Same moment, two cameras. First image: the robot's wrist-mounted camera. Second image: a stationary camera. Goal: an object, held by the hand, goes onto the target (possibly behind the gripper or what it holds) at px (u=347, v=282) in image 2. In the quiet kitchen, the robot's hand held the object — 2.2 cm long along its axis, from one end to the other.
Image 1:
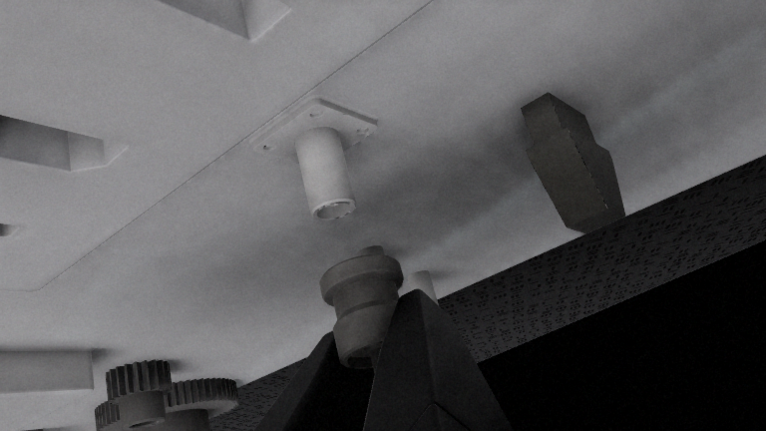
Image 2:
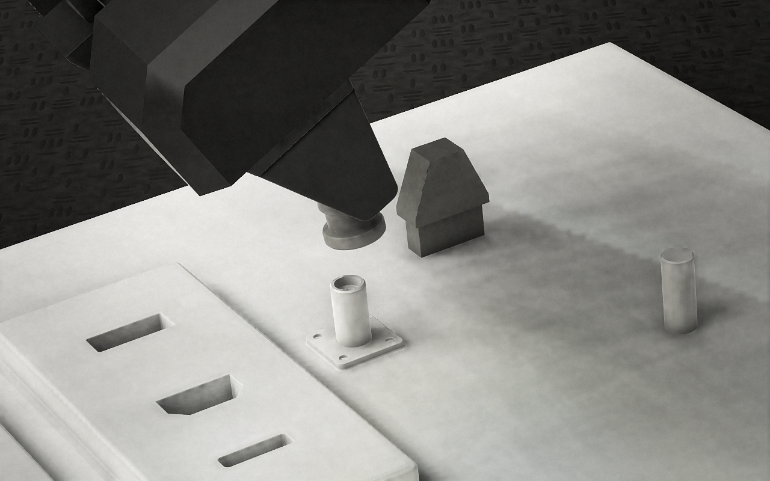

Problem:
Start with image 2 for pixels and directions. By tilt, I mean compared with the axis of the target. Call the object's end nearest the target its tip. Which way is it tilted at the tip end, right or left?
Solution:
right
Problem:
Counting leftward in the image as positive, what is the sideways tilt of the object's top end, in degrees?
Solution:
7°
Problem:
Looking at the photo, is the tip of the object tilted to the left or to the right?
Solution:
To the right.
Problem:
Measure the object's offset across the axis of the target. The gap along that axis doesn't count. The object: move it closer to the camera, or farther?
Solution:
Closer
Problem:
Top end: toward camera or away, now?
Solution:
away
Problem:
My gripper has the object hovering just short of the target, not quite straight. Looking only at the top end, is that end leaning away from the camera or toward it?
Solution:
Away from the camera.
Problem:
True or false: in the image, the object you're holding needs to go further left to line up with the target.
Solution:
True
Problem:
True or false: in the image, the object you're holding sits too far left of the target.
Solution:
False
